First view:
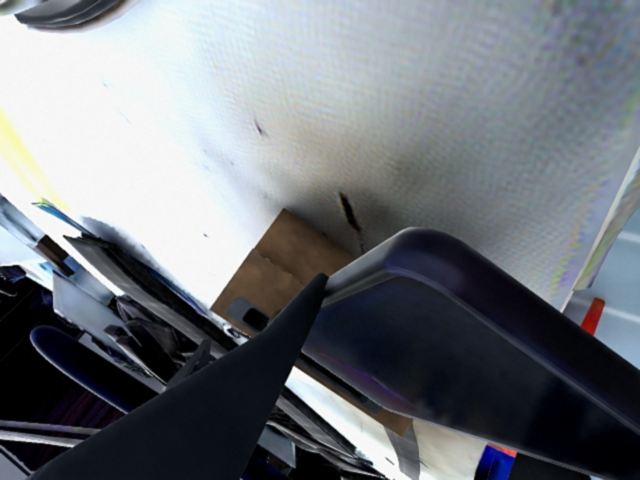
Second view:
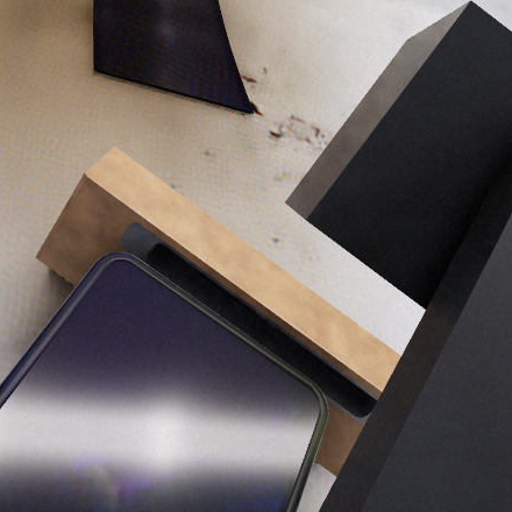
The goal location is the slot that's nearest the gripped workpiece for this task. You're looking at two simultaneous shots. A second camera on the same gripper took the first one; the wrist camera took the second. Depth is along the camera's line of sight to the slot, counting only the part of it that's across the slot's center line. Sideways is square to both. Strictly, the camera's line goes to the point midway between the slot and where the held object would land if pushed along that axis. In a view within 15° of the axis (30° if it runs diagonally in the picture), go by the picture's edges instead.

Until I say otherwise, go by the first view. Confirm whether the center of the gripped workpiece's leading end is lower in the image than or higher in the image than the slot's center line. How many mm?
3 mm lower
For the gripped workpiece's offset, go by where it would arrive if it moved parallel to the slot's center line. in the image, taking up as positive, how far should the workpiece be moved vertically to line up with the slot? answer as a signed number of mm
+3 mm
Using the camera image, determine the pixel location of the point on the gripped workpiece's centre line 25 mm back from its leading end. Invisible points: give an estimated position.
[345, 362]
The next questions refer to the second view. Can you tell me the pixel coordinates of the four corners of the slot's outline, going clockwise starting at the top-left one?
[157, 240], [381, 403], [361, 420], [142, 261]
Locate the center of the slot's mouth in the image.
[260, 331]
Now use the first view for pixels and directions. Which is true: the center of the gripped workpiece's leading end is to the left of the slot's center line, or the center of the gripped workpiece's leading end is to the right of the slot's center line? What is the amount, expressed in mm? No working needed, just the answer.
11 mm right
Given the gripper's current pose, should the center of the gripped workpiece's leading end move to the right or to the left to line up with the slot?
Left
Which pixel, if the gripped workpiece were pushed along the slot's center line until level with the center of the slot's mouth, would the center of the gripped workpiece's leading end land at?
[329, 360]
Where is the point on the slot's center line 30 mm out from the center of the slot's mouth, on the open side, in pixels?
[317, 370]
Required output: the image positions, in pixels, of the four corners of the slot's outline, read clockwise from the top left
[251, 305], [374, 389], [364, 404], [240, 321]
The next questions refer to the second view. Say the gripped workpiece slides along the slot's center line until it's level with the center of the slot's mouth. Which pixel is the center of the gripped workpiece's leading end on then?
[224, 318]
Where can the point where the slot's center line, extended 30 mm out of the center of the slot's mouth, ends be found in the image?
[228, 404]
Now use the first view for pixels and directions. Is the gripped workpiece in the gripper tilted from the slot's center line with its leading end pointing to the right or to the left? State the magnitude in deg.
5.6 deg left
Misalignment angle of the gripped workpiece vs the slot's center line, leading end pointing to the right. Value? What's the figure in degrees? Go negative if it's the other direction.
-5.6
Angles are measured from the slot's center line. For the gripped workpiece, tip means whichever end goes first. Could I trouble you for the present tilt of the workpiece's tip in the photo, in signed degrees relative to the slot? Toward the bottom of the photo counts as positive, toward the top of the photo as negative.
+11.3°
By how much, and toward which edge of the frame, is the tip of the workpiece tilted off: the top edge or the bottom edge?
11.3° toward the bottom edge
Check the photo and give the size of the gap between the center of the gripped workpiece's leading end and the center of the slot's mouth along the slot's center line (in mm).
3
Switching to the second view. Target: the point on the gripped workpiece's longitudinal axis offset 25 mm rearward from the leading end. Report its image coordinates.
[183, 394]
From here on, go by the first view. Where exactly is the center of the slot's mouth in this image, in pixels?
[308, 355]
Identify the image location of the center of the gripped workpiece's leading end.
[330, 361]
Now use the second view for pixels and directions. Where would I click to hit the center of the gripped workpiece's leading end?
[220, 324]
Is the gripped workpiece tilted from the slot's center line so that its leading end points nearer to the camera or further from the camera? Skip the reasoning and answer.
Nearer
